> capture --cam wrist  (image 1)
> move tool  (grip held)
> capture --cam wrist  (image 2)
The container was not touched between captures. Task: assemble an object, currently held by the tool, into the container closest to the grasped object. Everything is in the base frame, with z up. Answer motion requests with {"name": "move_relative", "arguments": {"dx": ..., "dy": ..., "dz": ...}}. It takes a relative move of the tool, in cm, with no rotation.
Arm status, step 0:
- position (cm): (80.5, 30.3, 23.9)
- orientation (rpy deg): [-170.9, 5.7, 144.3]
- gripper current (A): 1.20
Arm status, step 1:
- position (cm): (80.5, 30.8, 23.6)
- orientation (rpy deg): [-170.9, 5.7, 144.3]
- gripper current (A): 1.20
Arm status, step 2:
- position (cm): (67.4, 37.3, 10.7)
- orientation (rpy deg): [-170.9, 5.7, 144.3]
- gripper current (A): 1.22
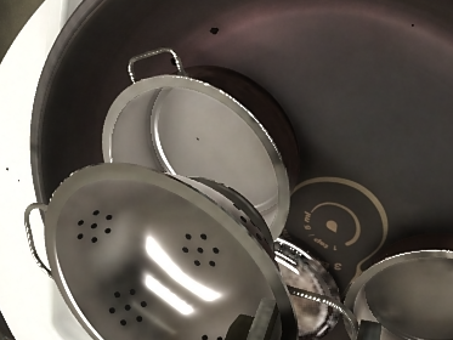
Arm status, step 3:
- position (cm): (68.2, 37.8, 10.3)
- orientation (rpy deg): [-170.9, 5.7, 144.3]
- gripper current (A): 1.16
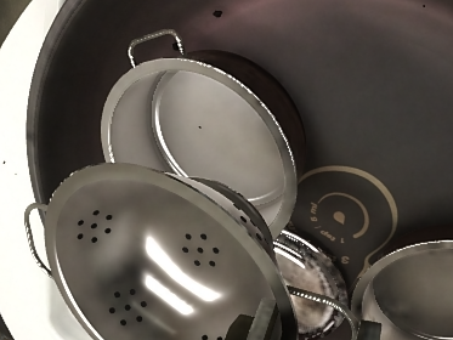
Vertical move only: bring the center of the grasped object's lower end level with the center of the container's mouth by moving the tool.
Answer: {"name": "move_relative", "arguments": {"dx": 0.0, "dy": 0.0, "dz": -2.9}}
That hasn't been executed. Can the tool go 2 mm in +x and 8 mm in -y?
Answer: {"name": "move_relative", "arguments": {"dx": 0.2, "dy": -0.8, "dz": 0.0}}
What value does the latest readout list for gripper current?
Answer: 1.16 A
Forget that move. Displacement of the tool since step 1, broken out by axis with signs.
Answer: (-12.3, 7.0, -13.3)
